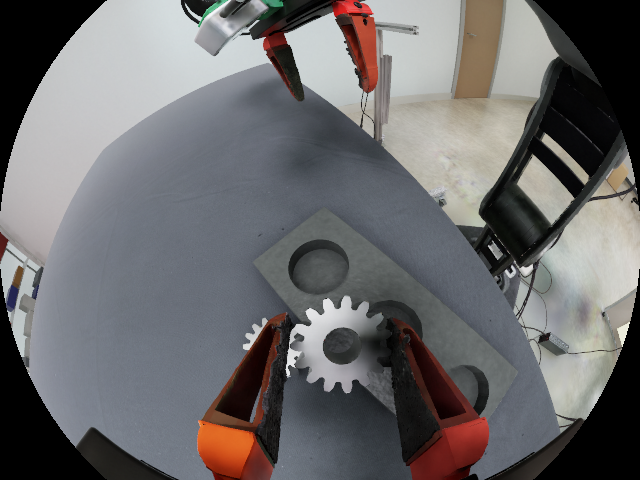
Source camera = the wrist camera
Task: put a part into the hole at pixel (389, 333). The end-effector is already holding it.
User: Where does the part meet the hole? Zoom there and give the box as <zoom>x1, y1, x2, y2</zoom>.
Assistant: <zoom>210, 230, 450, 470</zoom>
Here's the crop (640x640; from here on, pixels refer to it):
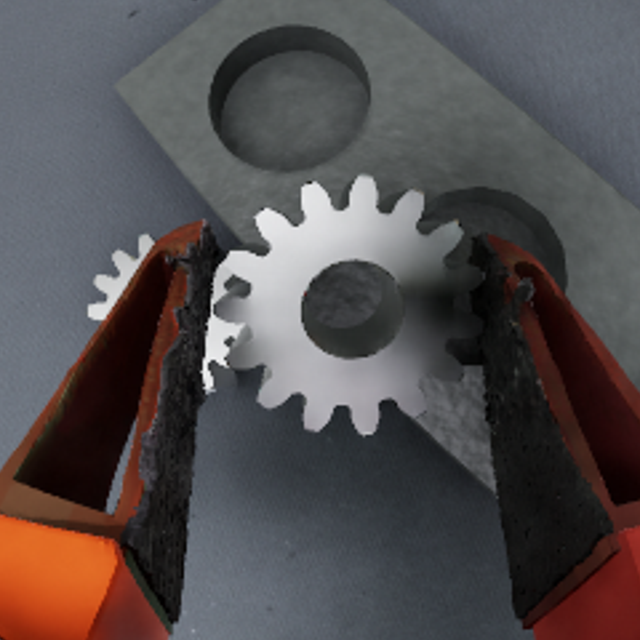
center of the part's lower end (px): (342, 290)
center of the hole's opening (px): (478, 274)
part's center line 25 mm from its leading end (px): (353, 310)
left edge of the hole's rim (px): (385, 282)
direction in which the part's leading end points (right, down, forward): [0.02, 0.32, 0.95]
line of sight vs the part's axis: 8°
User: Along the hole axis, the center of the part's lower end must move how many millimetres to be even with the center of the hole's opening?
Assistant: Hard to tell from nearly end-on: probably 20 to 36 mm. A side view would help.
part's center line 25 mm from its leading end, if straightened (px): (334, 271)
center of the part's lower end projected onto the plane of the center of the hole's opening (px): (348, 303)
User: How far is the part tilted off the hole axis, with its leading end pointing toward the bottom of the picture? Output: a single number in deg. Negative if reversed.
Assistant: -14
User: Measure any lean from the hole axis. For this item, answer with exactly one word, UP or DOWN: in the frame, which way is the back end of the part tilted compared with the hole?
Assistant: DOWN
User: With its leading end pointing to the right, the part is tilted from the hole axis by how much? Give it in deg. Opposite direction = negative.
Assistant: -6
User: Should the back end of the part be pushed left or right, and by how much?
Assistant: Left, 6°
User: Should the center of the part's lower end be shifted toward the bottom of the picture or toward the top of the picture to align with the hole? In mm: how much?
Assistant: up, 5 mm
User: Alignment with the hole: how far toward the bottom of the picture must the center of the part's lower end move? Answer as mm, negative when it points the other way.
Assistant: -5
